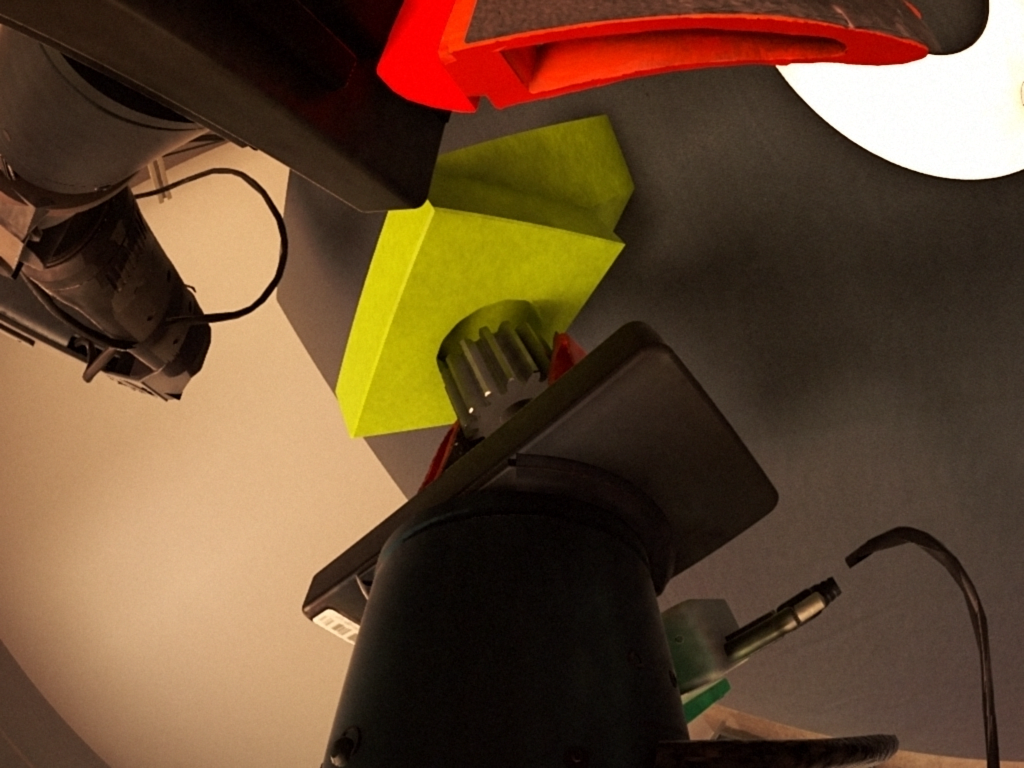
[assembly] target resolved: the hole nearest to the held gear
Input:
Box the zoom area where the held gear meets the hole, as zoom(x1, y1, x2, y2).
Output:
zoom(370, 280, 570, 480)
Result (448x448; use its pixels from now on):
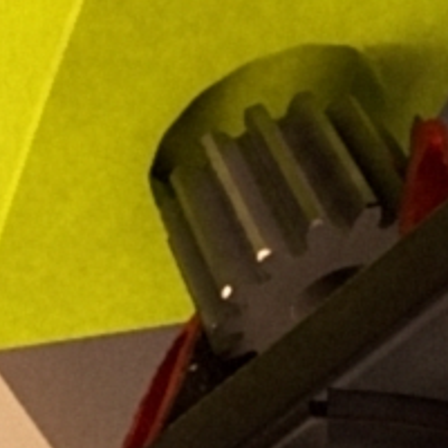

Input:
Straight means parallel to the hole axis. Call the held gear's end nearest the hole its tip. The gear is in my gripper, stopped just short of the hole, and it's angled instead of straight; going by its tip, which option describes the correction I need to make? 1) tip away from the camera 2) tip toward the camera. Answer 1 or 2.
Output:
2

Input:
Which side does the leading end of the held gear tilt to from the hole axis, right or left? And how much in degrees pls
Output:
2 degrees right

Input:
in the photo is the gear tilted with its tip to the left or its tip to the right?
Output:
right

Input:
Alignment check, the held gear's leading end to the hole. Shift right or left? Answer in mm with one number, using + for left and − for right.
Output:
-3

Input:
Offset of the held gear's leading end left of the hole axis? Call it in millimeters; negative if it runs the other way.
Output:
3
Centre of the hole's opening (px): [271, 142]
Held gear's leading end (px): [276, 183]
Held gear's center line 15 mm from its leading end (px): [310, 248]
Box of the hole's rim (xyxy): [148, 43, 386, 227]
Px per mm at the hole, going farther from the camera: 3.2
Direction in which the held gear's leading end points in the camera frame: [-0.39, -0.73, 0.56]
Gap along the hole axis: 8 mm
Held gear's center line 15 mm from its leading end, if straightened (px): [316, 250]
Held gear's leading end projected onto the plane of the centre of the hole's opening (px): [256, 149]
